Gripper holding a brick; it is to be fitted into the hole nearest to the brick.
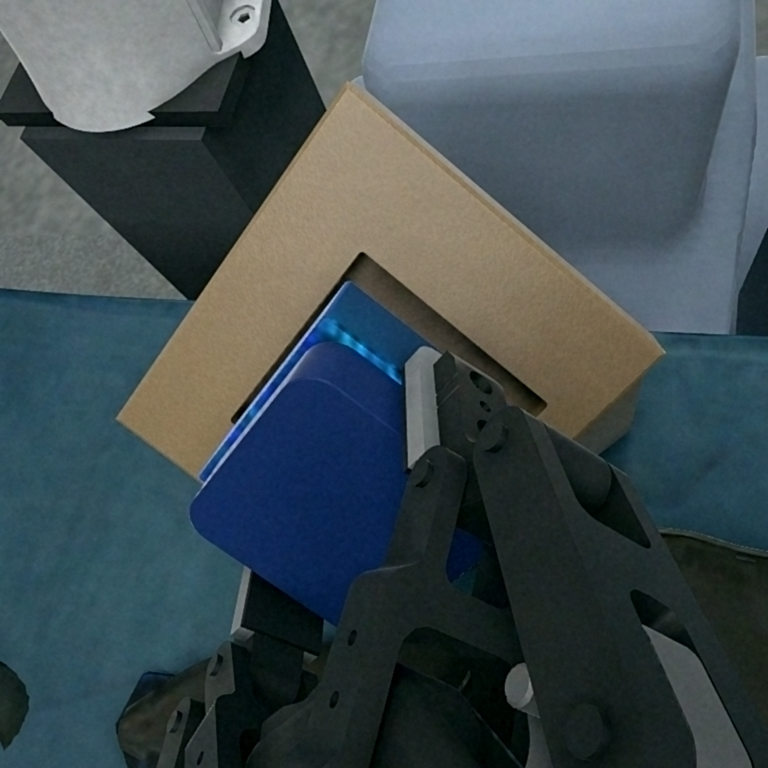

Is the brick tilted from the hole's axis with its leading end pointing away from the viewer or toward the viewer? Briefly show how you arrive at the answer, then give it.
Leading end at (375, 428)
30 mm back along its center line: (350, 494)
If it were straight, that would be at (355, 479)
The difference has a component of 16.7 px away from the viewer
At about 3.56 px/mm, that's 16.7 / 3.56 = 4.7 mm
Its tail end leans asin(4.7 / 30) = 9° that way, so its leading end points toward the viewer
Answer: toward

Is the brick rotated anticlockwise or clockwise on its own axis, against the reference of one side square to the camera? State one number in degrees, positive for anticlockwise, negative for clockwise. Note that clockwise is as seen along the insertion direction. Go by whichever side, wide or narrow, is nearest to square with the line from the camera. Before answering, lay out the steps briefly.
Across its leading end, its midline runs from (284, 360) to (462, 492)
Square to the camera, that would run from (271, 388) to (481, 468)
So it's rolled about 19° clockwise
Answer: -19

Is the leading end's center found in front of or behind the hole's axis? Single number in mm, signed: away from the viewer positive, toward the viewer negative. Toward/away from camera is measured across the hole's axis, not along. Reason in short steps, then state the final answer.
Leading end at (375, 428), hole at (382, 412)
Gap along the axis ≈ 11.4 mm
Pushed straight in, it lands at (382, 412)
Its miss has a component of 0.2 px toward the viewer
Scale that way ≈ 3.06 px/mm
Offset = 0.2 / 3.06 = 0.1 mm
Answer: -0.1
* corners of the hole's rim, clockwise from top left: (361, 249), (549, 404), (400, 551), (229, 420)
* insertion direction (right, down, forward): [0.15, -0.35, 0.92]
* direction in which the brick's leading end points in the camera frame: [0.20, -0.48, 0.85]
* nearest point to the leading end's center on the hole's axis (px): (376, 428)
